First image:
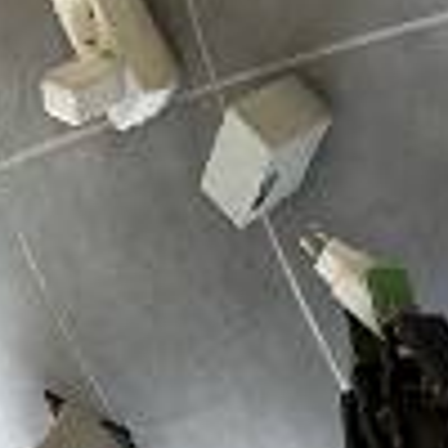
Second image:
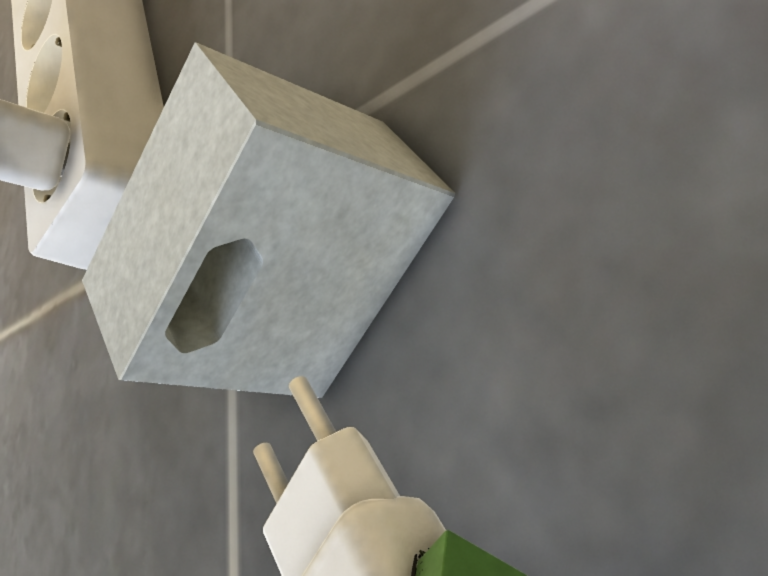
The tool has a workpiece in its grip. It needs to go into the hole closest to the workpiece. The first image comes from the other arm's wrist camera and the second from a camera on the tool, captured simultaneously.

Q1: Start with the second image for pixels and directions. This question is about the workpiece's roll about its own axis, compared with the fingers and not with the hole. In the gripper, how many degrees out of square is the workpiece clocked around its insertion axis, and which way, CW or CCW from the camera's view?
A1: 6° CCW
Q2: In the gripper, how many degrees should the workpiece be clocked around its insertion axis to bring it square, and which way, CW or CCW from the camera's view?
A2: 6° CW
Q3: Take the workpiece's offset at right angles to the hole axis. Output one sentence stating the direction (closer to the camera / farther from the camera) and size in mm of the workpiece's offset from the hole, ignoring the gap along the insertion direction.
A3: The workpiece is 5.7 mm farther from the camera.
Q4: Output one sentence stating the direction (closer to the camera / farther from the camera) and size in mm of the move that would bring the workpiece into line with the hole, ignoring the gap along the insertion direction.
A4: Move it 5.7 mm closer to the camera.
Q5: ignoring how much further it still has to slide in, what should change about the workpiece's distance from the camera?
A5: make it closer
